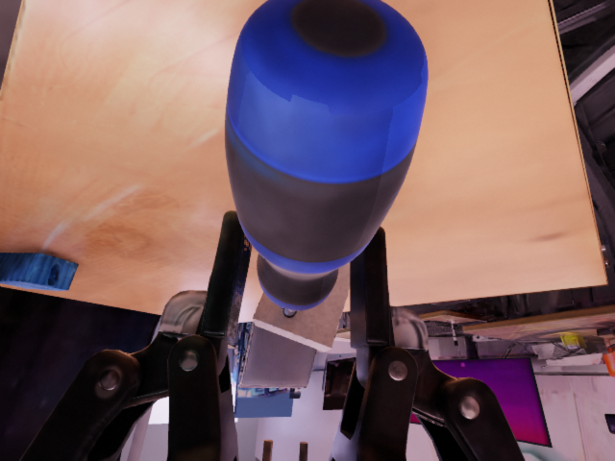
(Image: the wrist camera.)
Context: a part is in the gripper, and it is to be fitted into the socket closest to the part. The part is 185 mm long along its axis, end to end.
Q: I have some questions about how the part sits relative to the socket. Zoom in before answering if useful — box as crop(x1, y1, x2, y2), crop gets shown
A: crop(240, 250, 340, 350)
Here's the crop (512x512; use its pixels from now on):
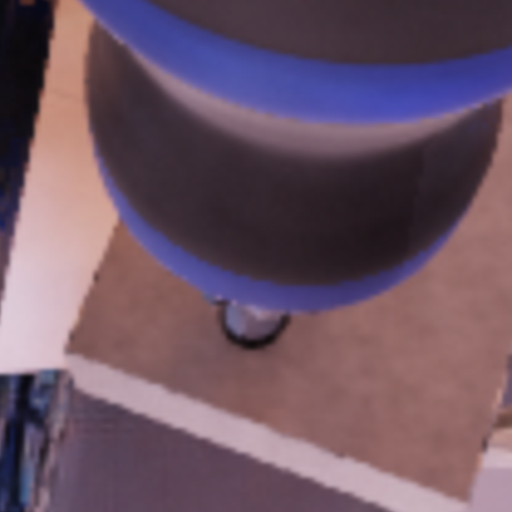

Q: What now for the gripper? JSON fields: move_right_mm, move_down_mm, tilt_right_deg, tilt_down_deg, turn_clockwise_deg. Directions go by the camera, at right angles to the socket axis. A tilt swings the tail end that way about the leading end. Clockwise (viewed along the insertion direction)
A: {"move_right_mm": 0.2, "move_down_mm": 0.4, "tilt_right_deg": 0, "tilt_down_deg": 1, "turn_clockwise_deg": 0}

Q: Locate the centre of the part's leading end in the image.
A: (253, 308)

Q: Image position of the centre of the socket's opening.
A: (254, 313)

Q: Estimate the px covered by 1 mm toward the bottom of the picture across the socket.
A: 7.8

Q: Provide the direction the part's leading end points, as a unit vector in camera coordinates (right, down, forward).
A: [-0.09, 0.44, 0.89]

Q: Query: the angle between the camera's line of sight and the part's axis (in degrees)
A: 12

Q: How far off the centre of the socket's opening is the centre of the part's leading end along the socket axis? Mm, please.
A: Can't tell exactly from nearly end-on: probably 0 to 17 mm. A look from the side would help.

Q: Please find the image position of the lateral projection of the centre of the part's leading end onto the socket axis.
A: (254, 311)

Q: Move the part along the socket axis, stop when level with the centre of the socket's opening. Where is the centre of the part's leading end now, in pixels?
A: (252, 310)

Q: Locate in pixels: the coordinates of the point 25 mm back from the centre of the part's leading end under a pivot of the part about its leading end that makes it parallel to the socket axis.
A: (263, 267)
